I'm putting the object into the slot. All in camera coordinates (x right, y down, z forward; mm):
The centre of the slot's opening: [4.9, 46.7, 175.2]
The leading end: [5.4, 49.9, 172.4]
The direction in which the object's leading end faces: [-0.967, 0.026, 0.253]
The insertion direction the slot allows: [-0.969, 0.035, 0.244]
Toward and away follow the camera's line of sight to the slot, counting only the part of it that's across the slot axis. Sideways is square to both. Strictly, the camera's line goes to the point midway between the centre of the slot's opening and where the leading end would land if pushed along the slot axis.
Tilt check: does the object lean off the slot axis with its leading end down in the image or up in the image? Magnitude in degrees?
1° up
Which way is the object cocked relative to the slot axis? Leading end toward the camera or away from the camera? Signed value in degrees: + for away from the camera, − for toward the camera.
0
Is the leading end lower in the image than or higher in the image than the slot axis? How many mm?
3.9 mm lower
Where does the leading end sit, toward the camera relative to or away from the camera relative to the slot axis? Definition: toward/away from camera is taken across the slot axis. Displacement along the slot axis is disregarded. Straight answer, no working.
toward
